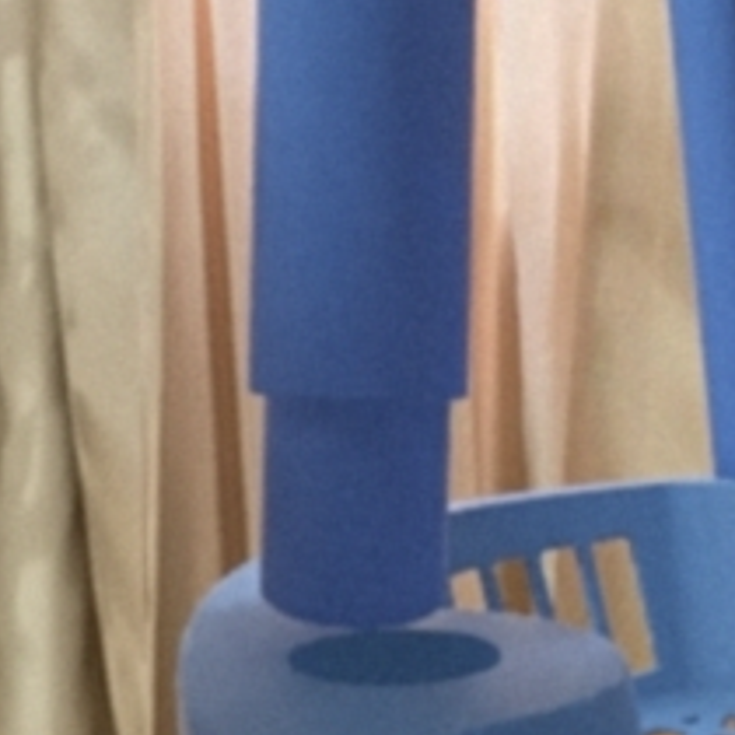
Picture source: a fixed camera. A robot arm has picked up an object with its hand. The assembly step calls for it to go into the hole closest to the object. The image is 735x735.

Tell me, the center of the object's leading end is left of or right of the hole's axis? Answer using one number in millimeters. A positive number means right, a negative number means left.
-3.5
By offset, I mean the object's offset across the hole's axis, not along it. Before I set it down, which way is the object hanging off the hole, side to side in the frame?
Left
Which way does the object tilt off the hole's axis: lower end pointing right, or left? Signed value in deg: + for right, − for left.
-5
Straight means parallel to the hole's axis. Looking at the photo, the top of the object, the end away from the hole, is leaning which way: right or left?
right
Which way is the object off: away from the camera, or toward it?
away
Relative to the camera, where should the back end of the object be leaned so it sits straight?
Away from the camera
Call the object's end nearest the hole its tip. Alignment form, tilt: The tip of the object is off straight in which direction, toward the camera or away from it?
The tip is off straight by 5° away from the camera.
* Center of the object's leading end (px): [352, 602]
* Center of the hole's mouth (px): [393, 654]
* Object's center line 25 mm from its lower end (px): [357, 343]
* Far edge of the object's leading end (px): [352, 577]
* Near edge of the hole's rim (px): [397, 685]
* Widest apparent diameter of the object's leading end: 188 px
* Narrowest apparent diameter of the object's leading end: 54 px
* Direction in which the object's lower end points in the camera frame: [-0.02, 1.00, 0.00]
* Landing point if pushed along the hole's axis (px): [354, 638]
